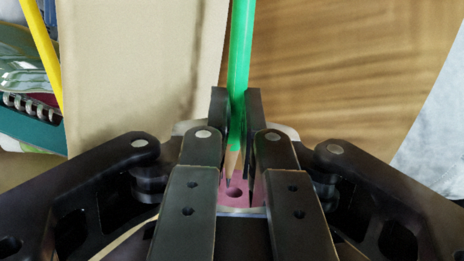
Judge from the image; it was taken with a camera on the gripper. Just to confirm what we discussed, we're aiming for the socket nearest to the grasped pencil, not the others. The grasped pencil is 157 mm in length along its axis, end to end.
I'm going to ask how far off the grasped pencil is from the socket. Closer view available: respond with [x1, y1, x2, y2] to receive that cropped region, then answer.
[180, 150, 280, 250]
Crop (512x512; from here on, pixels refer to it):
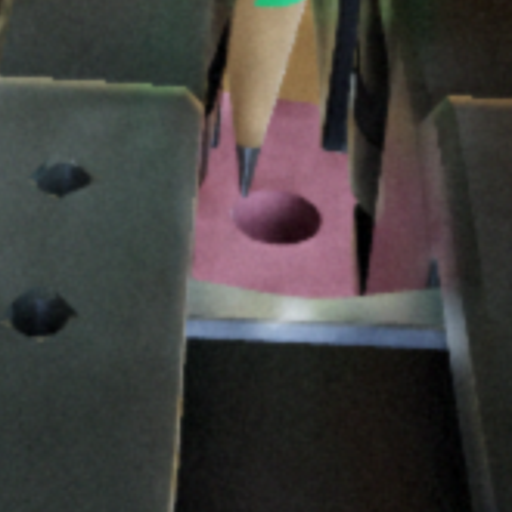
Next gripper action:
Tilt the grasped pencil's rear end 3.6° closer to the camera, pivoting on its leading end. Move the grasped pencil 3.1 mm right. Then slide it straight in.
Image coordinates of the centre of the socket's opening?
[276, 217]
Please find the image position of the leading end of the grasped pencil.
[244, 196]
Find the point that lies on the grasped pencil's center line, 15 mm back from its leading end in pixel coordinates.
[256, 52]
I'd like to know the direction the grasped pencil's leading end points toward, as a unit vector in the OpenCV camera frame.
[-0.08, 0.92, 0.40]
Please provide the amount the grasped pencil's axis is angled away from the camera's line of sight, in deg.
57.6°
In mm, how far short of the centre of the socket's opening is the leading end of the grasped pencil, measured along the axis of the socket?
2.0 mm
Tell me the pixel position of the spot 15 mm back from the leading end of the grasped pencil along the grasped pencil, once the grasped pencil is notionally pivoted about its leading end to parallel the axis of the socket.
[255, 58]
